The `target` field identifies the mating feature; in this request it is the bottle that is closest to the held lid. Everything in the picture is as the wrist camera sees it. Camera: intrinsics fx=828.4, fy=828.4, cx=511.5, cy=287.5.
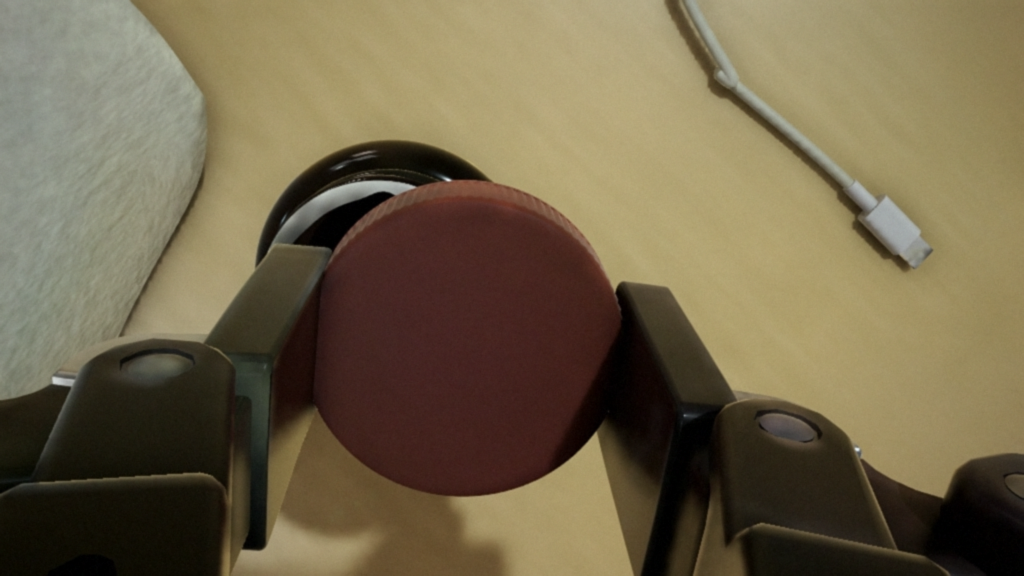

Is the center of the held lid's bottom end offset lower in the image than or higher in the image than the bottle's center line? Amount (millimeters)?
2.4 mm lower
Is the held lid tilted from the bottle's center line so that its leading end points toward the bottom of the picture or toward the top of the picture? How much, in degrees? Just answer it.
9° up
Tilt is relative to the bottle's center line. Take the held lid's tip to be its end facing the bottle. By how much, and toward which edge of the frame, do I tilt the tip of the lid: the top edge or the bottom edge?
9° toward the bottom edge
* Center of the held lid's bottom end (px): (465, 327)
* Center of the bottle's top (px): (380, 302)
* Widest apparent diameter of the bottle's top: 246 px
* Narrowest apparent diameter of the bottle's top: 236 px
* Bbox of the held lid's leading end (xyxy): [314, 179, 613, 459]
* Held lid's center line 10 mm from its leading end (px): (465, 355)
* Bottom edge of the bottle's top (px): (383, 420)
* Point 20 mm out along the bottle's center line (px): (362, 331)
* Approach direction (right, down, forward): [-0.05, -0.15, 0.99]
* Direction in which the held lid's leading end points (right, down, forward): [-0.05, -0.31, 0.95]
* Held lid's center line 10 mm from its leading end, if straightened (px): (465, 343)
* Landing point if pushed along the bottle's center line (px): (466, 318)
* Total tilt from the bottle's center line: 9°
